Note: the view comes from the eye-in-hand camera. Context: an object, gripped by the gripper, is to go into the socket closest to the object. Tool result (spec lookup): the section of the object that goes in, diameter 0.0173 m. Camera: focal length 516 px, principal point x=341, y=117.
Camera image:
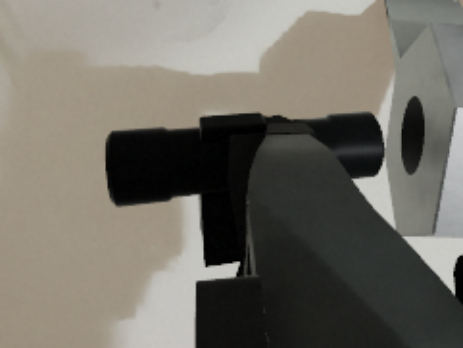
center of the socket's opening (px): x=411, y=135
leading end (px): x=373, y=143
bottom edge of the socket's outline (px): x=409, y=174
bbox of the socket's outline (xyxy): [400, 96, 424, 175]
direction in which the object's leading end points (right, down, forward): [0.95, -0.08, 0.30]
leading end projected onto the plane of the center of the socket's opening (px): x=412, y=146

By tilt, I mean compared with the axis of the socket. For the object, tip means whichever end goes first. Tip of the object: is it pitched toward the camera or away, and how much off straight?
Away, 8°

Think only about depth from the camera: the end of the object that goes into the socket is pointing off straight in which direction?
Away from the camera

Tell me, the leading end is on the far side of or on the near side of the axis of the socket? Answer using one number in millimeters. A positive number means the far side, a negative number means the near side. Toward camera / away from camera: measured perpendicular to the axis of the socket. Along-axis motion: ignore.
-1

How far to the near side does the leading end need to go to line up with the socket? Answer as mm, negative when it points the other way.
-1

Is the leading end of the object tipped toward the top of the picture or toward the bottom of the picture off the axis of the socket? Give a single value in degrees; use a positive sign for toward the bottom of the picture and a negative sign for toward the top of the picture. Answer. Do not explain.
-8

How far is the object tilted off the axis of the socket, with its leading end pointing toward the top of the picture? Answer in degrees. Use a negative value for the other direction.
8
